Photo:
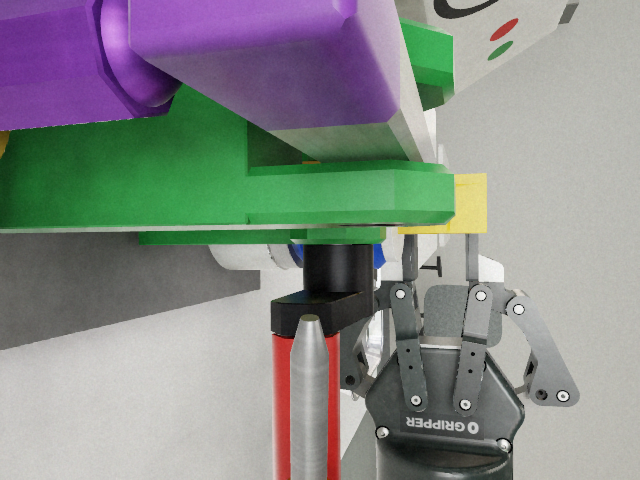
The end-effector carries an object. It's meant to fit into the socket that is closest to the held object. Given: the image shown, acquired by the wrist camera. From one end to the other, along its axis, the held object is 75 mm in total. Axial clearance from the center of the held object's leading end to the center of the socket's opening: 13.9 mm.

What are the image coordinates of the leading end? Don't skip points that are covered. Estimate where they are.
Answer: (309, 317)
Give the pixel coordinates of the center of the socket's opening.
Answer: (372, 225)
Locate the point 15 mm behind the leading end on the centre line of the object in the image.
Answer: (309, 405)
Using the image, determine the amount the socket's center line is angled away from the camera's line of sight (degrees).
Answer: 88
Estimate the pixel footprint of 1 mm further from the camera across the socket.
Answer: 0.5
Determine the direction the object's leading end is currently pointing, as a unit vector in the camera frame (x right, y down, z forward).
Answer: [0.01, -0.97, -0.25]
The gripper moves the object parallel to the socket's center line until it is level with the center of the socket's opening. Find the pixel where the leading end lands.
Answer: (309, 225)
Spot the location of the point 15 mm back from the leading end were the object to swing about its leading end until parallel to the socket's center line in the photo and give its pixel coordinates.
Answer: (310, 417)
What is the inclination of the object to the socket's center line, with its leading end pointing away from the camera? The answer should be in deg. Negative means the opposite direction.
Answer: -15
